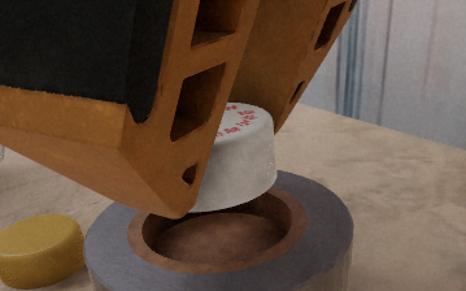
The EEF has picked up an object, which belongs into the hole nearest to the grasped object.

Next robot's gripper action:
It's lined up and straight, so push it straight in.

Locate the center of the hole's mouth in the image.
(216, 219)

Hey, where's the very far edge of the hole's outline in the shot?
(212, 187)

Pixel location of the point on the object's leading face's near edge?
(210, 211)

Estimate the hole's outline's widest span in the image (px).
151 px

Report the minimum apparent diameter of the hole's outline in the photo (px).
75 px

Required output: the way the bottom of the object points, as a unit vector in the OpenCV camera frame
[0.11, 0.85, 0.51]

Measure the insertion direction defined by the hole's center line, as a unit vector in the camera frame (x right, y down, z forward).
[0.09, 0.84, 0.53]

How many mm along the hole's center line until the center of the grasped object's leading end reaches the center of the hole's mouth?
10 mm

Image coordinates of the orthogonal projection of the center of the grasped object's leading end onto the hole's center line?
(212, 181)

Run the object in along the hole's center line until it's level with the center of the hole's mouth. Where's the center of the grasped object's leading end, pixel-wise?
(211, 218)
